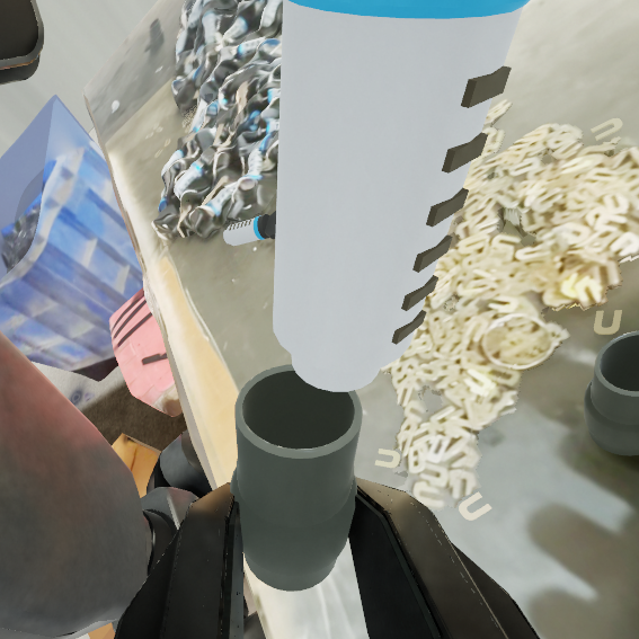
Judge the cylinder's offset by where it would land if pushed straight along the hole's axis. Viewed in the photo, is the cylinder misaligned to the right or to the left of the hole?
Right

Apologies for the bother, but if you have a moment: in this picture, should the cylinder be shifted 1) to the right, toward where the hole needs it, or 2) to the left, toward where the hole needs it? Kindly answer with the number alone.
2

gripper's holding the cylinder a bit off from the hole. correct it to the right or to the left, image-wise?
to the left

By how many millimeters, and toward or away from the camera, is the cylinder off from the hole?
11 mm toward the camera.

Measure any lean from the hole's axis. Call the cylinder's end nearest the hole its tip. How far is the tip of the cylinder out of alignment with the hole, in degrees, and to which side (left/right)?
3 degrees, left

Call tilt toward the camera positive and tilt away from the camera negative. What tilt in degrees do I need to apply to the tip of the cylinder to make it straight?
+2°

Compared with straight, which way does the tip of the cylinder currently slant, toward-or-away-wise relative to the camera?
Away from the camera
